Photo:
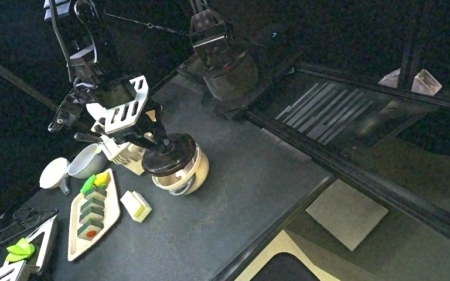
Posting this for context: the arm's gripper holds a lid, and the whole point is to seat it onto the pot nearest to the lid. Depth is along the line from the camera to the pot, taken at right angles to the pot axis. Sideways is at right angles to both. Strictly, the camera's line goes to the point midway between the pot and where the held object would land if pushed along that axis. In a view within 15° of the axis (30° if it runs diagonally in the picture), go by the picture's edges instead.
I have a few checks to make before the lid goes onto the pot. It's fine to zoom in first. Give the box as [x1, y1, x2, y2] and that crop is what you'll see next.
[120, 90, 240, 210]
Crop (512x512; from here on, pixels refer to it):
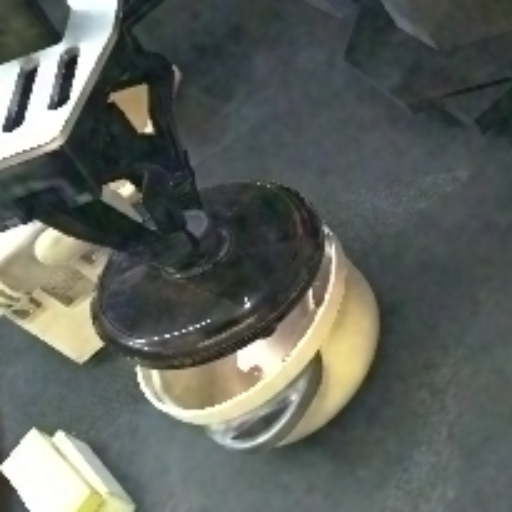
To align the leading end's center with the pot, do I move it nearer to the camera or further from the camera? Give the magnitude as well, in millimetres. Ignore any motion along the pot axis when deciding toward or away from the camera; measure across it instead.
9.9 mm nearer
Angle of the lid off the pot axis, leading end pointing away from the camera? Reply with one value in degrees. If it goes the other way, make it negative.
6
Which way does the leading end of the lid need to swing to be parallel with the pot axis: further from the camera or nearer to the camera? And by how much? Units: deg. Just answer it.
6 degrees nearer
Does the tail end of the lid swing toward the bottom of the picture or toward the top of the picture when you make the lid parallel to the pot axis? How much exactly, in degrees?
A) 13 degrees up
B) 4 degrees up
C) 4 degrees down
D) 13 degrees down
D
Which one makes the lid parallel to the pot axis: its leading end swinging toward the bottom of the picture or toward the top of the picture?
Up
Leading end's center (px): (211, 270)
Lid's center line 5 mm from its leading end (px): (207, 263)
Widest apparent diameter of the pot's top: 250 px
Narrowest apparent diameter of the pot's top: 145 px
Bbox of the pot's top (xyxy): [136, 206, 334, 413]
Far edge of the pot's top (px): (183, 259)
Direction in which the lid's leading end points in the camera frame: [0.23, 0.70, 0.67]
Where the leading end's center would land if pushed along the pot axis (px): (230, 287)
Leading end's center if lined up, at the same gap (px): (213, 286)
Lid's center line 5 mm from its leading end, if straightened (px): (204, 265)
